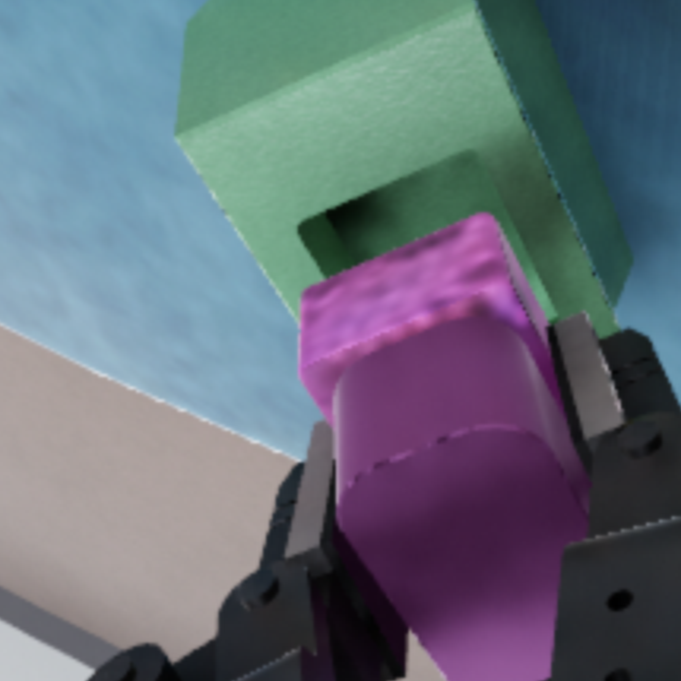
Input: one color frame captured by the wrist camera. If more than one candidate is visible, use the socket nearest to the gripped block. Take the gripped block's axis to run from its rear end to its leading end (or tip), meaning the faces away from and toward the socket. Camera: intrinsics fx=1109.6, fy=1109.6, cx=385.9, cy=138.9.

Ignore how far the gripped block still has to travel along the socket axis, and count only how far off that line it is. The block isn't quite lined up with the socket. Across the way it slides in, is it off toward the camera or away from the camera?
toward

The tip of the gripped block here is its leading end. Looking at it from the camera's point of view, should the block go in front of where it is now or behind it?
behind

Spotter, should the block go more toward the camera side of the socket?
No

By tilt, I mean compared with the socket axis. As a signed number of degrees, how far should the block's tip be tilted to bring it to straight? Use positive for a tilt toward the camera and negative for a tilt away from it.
+5°

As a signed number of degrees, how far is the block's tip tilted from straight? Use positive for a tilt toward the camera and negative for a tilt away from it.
-5°

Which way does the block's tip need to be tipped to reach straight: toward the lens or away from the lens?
Toward the lens, by 5°.

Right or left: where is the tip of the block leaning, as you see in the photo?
right

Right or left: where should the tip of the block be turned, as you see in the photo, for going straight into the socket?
left
